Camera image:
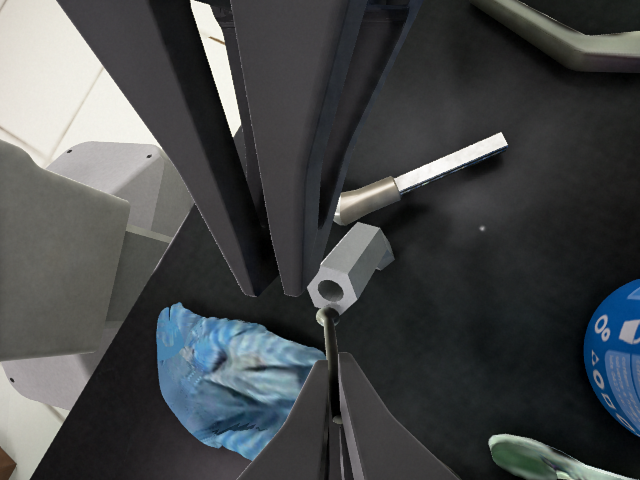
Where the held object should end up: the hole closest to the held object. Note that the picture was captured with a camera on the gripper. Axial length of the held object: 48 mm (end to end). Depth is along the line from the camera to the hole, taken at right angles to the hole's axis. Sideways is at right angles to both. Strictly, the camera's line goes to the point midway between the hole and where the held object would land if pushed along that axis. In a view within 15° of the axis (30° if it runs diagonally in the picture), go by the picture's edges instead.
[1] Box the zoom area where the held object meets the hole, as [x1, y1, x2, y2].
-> [230, 240, 380, 390]
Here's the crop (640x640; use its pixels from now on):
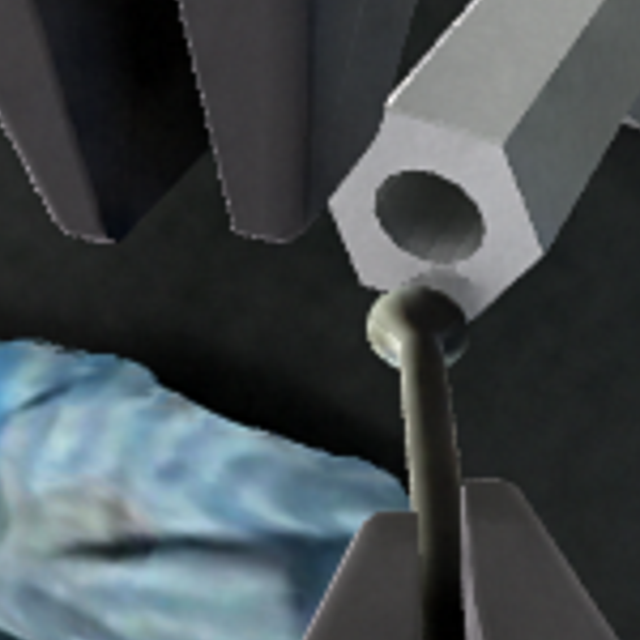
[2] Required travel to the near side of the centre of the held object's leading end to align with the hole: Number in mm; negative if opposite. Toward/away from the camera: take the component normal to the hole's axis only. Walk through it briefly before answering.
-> Leading end at (418, 323), hole at (429, 217)
Gap along the axis ≈ 2.8 mm
Pushed straight in, it lands at (430, 305)
Its miss has a component of 70.9 px to the far side
Scale that way ≈ 10.09 px/mm
Offset = 70.9 / 10.09 = 7.0 mm
So: 7.0
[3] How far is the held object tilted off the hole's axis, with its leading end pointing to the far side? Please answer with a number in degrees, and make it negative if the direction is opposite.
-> 14
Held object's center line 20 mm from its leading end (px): (424, 470)
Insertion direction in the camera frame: [0.36, -0.37, 0.85]
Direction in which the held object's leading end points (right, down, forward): [0.00, -0.34, 0.94]
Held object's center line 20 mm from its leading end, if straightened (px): (319, 473)
